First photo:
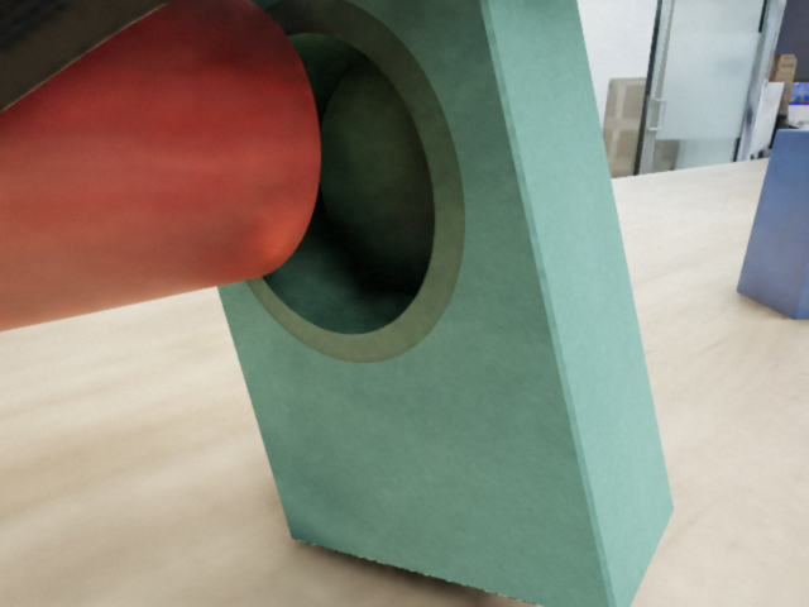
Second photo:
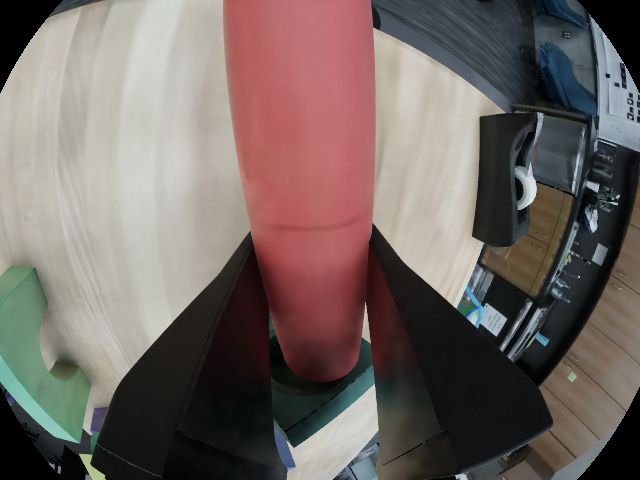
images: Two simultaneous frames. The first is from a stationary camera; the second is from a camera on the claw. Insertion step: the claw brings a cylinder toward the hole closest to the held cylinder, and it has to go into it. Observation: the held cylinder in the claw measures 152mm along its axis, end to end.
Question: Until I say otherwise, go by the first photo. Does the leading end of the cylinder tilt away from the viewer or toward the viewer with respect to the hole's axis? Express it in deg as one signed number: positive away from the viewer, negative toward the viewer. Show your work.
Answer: Leading end at (227, 144)
20 mm back along its center line: (83, 137)
If it were straight, that would be at (82, 153)
The difference has a component of 3.6 px toward the viewer
At about 3.95 px/mm, that's 3.6 / 3.95 = 0.9 mm
Its rear end leans asin(0.9 / 20) = 3° that way, so its leading end points away from the viewer
Final answer: 3

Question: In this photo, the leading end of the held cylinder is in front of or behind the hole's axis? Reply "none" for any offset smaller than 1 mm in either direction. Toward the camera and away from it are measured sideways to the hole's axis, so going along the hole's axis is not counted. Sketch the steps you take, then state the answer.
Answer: The first photo: leading end at (227, 144), hole at (316, 193)
The second photo: leading end at (320, 349), hole at (301, 355)
Let g be the gap along the axis, d the offset away from the first photo's camera, and s the offset downward in the first photo
s ≈ -8.2 mm
In the first photo it looks 11.2 mm out along the axis: 0.72 g + 0.69 d + 0.05 s = 11.2
In the second photo it looks 10.1 mm across the axis (right is positive): 0.94 d - 0.34 s = 10.1
Solving: g = 8.7 mm, d = 7.8 mm
Final answer: Behind

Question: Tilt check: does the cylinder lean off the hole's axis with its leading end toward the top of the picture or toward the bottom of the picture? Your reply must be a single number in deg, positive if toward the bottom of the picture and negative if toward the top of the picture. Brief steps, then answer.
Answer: Leading end at (227, 144)
20 mm back along its center line: (83, 137)
If it were straight, that would be at (82, 153)
The difference has a component of 14.9 px toward the top of the picture
At about 9.21 px/mm, that's 14.9 / 9.21 = 1.6 mm
Its rear end leans asin(1.6 / 20) = 5° that way, so its leading end points toward the bottom of the picture
Final answer: 5

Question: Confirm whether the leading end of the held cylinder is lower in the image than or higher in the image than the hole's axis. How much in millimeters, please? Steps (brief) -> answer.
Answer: Leading end at (227, 144), hole at (316, 193)
Gap along the axis ≈ 8.6 mm
Pushed straight in, it lands at (273, 141)
Its miss has a component of 56.1 px toward the top of the picture
Scale that way ≈ 6.81 px/mm
Offset = 56.1 / 6.81 = 8.2 mm
Final answer: 8.2 mm higher
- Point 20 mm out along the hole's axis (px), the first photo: (199, 212)
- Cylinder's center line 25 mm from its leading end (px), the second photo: (318, 318)
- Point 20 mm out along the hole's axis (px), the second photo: (297, 330)
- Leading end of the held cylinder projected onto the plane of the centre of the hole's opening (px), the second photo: (321, 359)

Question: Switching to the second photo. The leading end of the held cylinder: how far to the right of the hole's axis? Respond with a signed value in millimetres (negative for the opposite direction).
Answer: 10.4

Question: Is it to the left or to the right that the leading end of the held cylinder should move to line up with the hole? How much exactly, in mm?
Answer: 10.4 mm left
